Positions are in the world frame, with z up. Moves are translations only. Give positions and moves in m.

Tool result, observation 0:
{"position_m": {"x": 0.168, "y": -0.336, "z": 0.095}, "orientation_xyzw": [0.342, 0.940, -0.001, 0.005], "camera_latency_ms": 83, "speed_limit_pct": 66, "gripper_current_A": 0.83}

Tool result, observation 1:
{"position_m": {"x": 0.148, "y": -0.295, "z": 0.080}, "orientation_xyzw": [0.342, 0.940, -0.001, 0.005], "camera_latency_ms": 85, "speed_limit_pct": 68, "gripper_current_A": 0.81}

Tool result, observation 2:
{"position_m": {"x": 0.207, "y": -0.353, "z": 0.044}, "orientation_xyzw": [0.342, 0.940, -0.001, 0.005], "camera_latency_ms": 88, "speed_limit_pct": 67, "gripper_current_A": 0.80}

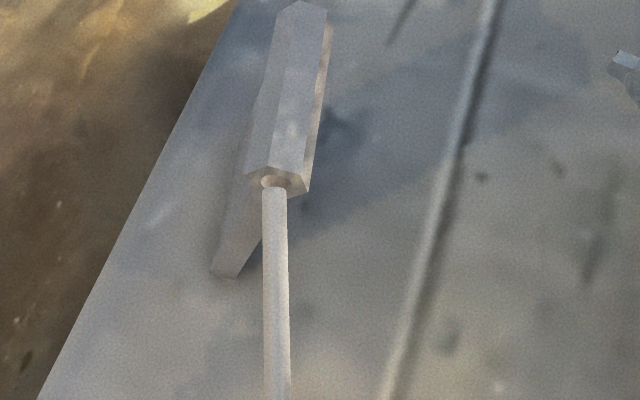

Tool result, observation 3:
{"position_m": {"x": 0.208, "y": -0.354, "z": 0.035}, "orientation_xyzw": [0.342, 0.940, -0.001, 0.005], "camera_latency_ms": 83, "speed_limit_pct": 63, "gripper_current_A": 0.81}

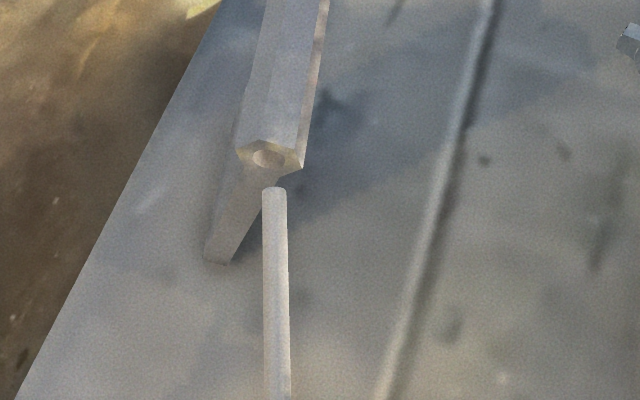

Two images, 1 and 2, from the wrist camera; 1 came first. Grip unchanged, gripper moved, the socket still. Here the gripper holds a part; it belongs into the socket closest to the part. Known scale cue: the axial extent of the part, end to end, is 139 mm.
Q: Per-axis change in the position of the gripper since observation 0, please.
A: {"x": 0.040, "y": -0.018, "z": -0.060}
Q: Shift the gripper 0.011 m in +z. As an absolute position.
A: {"x": 0.208, "y": -0.354, "z": 0.046}
